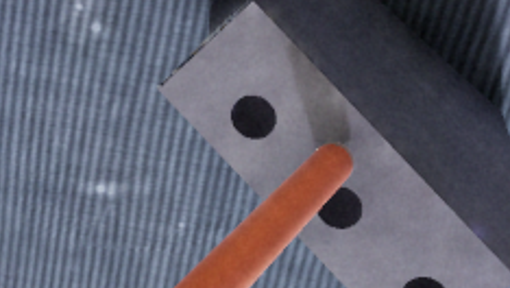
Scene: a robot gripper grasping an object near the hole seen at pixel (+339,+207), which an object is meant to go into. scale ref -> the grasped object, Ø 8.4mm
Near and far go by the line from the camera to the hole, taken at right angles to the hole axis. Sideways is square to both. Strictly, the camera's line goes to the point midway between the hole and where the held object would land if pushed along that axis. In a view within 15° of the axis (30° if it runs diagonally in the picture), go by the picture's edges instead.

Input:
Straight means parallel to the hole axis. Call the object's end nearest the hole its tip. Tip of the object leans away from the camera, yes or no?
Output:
Yes
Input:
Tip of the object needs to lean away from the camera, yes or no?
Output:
No
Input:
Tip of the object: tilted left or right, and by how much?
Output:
Right by 6°
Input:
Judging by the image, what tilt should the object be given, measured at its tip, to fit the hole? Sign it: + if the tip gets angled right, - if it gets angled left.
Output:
-6°
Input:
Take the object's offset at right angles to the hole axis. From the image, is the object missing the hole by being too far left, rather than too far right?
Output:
Yes
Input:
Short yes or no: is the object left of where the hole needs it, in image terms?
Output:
Yes
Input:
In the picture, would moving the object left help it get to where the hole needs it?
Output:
No
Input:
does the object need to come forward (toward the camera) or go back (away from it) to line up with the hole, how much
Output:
back, 10.7 mm
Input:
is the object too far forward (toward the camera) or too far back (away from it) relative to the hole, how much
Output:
too far forward, 10.7 mm
